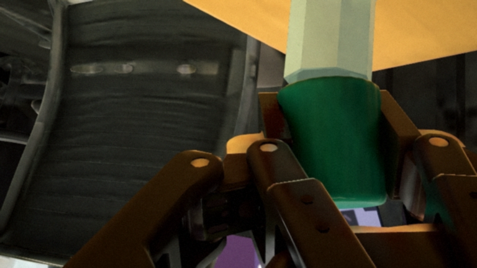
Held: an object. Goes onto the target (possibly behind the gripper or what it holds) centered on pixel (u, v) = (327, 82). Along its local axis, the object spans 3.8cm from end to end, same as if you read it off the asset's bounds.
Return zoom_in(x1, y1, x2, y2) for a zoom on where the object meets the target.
zoom_in(230, 10, 430, 210)
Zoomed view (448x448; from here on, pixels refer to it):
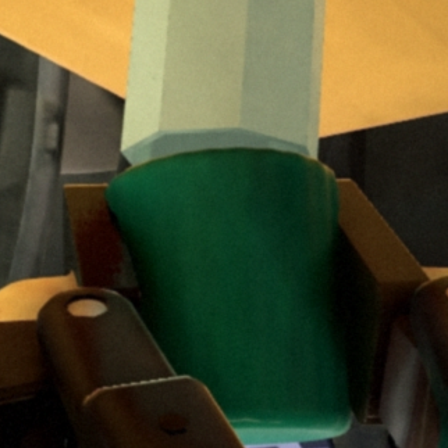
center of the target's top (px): (218, 162)
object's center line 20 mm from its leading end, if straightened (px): (209, 312)
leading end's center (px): (217, 183)
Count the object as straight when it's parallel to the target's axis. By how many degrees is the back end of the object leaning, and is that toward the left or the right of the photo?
6°, toward the right.
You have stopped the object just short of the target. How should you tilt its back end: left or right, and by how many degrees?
Left, 6°
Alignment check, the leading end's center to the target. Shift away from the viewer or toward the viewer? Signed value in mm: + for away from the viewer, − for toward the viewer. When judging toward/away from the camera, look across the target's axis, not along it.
-3
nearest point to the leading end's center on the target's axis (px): (217, 177)
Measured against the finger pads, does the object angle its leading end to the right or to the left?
right
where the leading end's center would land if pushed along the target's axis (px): (218, 168)
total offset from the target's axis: 3 mm
